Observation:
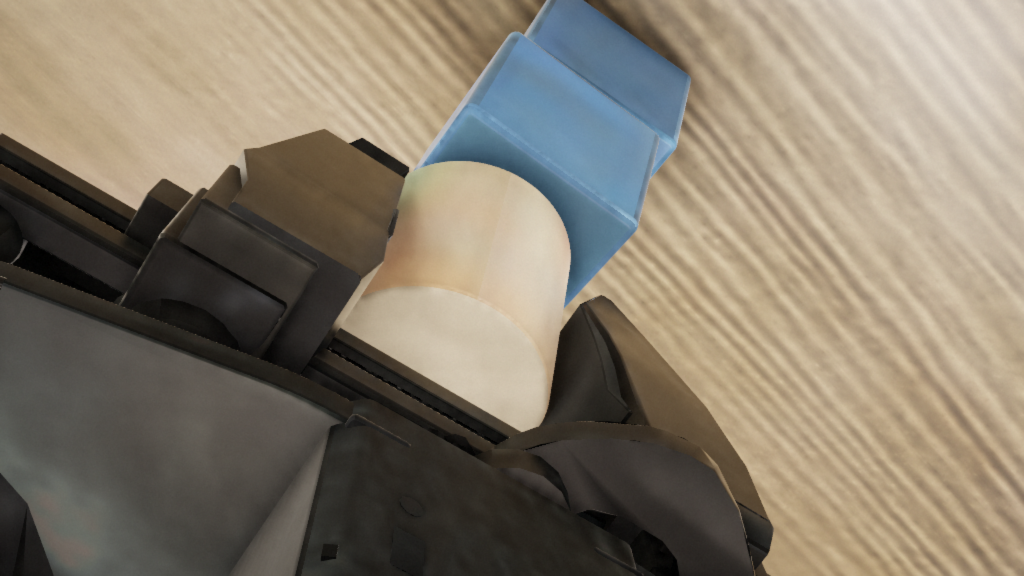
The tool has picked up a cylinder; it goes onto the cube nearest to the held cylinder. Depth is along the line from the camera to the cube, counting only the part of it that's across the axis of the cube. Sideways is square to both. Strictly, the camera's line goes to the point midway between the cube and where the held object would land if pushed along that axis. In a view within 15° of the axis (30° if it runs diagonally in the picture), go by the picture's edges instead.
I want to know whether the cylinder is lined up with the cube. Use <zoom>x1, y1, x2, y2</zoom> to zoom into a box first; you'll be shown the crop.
<zoom>260, 16, 820, 576</zoom>
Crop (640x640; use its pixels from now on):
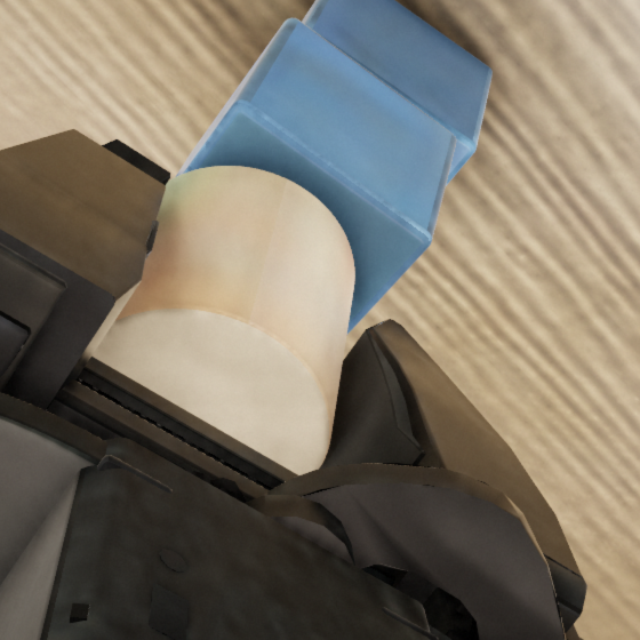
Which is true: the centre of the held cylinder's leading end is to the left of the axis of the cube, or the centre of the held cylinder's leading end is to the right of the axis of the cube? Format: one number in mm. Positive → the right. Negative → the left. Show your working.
Leading end at (239, 266), cube at (273, 250)
Gap along the axis ≈ 3.0 mm
Pushed straight on, it lands at (245, 254)
Its miss has a component of 23.5 px to the left
Scale that way ≈ 7.98 px/mm
Offset = 23.5 / 7.98 = 2.9 mm
=> -2.9
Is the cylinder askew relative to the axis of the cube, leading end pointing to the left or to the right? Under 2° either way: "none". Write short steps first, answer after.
Leading end at (239, 266)
20 mm back along its center line: (210, 364)
If it were straight, that would be at (194, 358)
The difference has a component of 17.0 px to the right
At about 9.04 px/mm, that's 17.0 / 9.04 = 1.9 mm
Its back end leans asin(1.9 / 20) = 5° that way, so its leading end points to the left
=> left
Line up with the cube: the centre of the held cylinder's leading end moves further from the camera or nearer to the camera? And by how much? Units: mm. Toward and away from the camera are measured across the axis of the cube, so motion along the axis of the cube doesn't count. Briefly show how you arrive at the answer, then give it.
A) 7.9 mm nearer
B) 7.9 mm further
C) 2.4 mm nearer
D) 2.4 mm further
Leading end at (239, 266), cube at (273, 250)
Gap along the axis ≈ 3.0 mm
Pushed straight on, it lands at (245, 254)
Its miss has a component of 15.7 px further from the camera
Scale that way ≈ 6.64 px/mm
Offset = 15.7 / 6.64 = 2.4 mm
=> C
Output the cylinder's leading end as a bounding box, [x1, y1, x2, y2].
[125, 163, 354, 359]
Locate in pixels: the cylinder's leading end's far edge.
(201, 349)
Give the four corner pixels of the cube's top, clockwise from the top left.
(237, 97), (437, 242), (305, 383), (121, 256)
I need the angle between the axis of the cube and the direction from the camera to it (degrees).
33°
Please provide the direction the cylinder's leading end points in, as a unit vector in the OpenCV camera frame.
[0.13, -0.57, 0.81]
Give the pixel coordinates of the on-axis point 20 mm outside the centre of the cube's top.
(232, 339)
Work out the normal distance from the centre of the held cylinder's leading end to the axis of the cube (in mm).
3.8 mm
